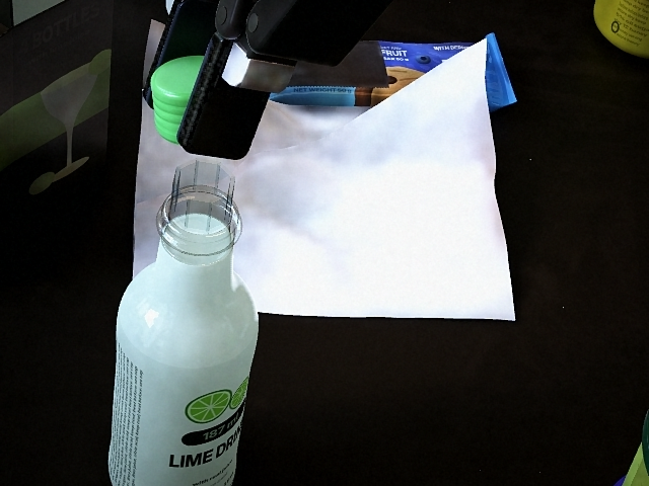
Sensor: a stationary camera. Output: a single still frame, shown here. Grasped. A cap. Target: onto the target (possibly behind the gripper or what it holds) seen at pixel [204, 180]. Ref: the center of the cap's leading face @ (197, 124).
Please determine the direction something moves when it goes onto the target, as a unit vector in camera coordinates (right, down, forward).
[-0.13, 0.68, 0.72]
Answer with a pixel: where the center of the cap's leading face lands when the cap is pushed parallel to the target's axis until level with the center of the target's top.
(191, 186)
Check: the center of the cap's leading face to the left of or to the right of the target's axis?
Left
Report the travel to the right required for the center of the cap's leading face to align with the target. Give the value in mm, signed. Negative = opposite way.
3.9
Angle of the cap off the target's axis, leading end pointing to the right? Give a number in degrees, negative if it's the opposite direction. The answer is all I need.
10
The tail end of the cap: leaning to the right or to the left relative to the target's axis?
Left
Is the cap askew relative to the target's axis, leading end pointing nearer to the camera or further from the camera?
Nearer
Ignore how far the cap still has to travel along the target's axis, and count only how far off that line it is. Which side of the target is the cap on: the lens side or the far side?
the lens side
